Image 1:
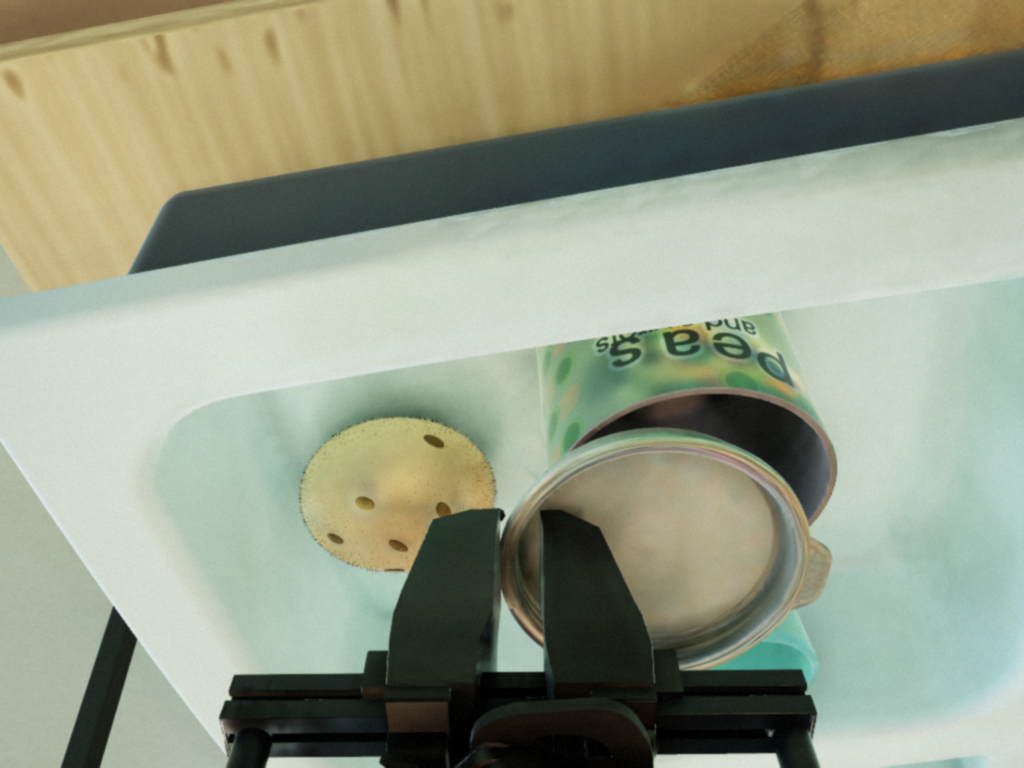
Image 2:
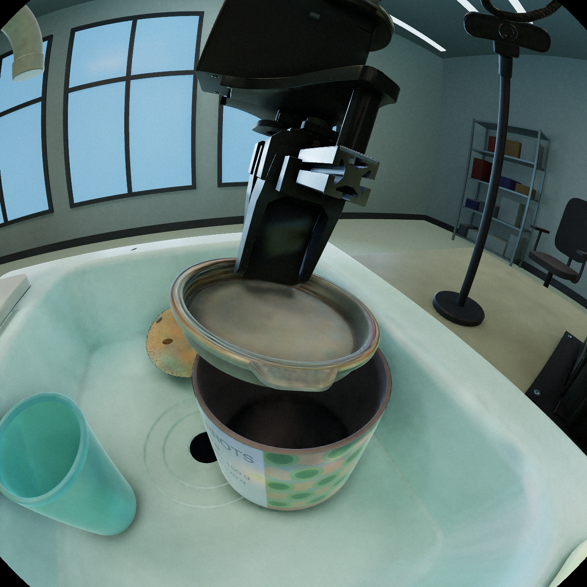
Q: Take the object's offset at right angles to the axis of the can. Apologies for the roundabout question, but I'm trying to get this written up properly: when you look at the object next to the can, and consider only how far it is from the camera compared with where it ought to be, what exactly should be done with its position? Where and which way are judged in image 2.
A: Move it closer to the camera

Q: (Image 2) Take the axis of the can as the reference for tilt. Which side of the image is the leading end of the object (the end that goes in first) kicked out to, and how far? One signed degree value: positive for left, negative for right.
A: 11°

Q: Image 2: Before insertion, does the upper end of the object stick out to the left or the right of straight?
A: right

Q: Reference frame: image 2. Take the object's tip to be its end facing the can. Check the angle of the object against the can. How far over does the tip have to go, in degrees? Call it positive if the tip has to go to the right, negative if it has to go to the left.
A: +11°

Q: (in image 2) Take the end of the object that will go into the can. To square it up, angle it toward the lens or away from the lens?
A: Away from the lens

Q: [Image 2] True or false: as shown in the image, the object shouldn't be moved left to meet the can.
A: True

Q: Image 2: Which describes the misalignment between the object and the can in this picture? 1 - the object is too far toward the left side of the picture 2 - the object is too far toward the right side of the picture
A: 1
